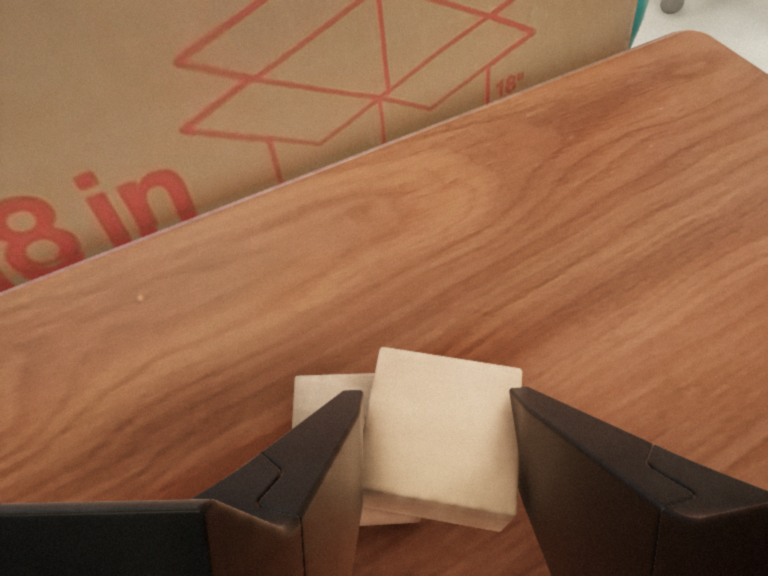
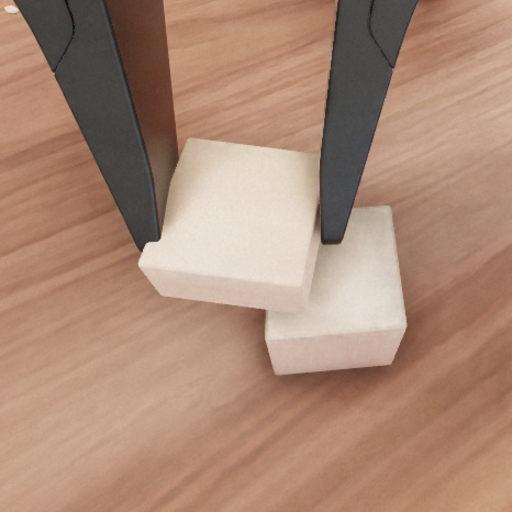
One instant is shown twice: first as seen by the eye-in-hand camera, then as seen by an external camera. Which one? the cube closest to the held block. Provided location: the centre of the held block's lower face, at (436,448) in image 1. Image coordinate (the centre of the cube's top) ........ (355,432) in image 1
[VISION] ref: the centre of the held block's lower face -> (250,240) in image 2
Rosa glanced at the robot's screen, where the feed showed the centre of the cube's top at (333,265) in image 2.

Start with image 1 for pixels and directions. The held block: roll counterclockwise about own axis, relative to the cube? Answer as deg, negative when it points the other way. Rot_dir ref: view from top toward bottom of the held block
-12.1
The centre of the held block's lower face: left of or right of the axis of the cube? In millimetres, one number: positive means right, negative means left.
17.6
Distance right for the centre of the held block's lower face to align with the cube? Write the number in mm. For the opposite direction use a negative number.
-17.6
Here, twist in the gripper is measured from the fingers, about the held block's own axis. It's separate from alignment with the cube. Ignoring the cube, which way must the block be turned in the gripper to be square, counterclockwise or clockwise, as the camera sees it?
It must be turned counterclockwise in the gripper.
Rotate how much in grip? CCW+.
+11.2°
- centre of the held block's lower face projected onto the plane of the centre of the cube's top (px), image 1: (435,454)
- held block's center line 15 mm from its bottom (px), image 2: (240,205)
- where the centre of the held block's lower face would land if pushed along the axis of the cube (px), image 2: (252,248)
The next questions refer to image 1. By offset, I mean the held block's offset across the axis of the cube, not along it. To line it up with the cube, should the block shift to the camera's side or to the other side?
the other side
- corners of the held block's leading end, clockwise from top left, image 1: (380,376), (508,397), (501,533), (355,506)
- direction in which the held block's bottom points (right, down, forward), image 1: [0.01, 0.56, 0.83]
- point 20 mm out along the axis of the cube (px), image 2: (334,221)
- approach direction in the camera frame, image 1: [0.01, 0.54, 0.84]
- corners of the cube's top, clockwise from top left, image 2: (267,210), (391,203), (408,328), (264,340)
